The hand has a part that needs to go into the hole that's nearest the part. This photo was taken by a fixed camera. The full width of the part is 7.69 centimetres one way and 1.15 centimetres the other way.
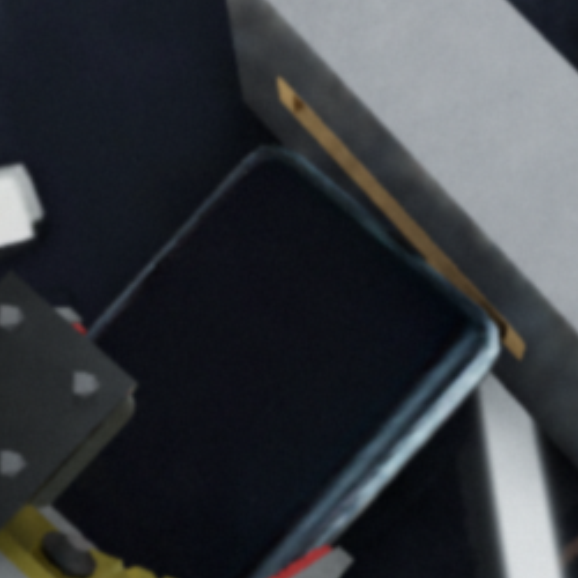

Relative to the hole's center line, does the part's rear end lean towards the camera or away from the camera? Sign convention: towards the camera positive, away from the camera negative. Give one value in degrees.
-3
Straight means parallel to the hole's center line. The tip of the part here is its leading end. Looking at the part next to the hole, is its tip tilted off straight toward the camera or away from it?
Its tip is tilted off toward the camera.
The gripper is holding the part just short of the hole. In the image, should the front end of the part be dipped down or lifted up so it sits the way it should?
down
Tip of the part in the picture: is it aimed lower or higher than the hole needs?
higher
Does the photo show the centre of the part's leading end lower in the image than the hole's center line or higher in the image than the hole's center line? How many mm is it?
lower, 2.8 mm
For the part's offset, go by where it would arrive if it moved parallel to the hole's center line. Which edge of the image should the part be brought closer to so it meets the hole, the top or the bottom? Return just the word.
top
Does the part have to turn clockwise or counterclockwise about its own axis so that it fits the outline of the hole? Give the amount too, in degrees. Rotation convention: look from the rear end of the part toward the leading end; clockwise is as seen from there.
counterclockwise, 1 degree
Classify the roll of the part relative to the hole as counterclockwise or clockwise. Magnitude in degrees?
clockwise, 1 degree
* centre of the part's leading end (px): (391, 235)
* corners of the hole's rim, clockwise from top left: (292, 91), (508, 326), (504, 342), (294, 114)
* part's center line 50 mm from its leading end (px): (248, 391)
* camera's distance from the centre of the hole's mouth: 36.2 cm
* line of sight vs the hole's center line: 75 degrees
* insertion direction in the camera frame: [0.77, -0.62, 0.16]
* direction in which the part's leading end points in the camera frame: [0.67, -0.74, 0.11]
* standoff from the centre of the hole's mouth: 4.6 mm
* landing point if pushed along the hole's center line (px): (406, 223)
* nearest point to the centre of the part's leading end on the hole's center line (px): (382, 227)
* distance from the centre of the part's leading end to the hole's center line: 3.4 mm
